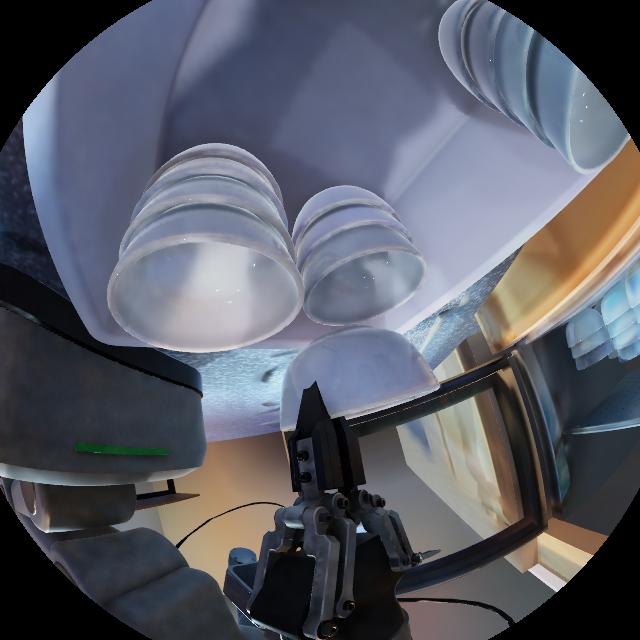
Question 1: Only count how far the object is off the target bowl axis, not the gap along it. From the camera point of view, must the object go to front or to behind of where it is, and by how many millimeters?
To behind, 11.8 mm

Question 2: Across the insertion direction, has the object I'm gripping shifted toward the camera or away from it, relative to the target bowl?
It has shifted toward the camera.

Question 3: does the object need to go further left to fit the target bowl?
no

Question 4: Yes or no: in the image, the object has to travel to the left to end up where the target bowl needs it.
No

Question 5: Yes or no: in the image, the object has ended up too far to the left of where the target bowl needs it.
Yes
